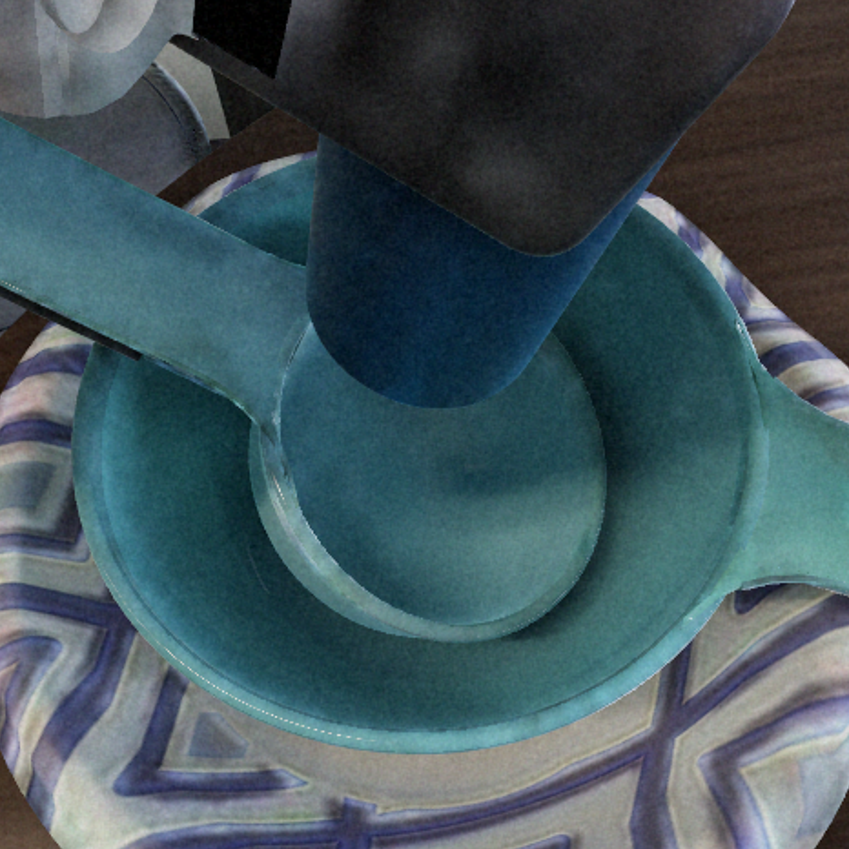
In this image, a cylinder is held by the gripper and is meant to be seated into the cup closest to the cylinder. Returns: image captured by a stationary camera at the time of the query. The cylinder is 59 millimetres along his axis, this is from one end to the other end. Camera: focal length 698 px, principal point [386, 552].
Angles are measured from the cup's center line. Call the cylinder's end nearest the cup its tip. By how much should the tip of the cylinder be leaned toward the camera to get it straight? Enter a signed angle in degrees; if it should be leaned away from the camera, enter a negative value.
3°

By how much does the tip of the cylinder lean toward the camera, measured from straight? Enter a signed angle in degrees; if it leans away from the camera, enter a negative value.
-3°

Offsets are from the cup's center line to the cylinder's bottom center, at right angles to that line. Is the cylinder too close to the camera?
No.

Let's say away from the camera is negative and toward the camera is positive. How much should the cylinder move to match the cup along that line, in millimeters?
+9.4 mm

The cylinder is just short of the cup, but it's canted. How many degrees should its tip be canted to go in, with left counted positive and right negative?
-12°

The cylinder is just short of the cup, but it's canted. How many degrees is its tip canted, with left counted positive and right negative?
+12°

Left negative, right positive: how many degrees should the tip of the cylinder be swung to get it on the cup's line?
12°

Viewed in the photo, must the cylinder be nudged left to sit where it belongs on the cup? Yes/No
Yes
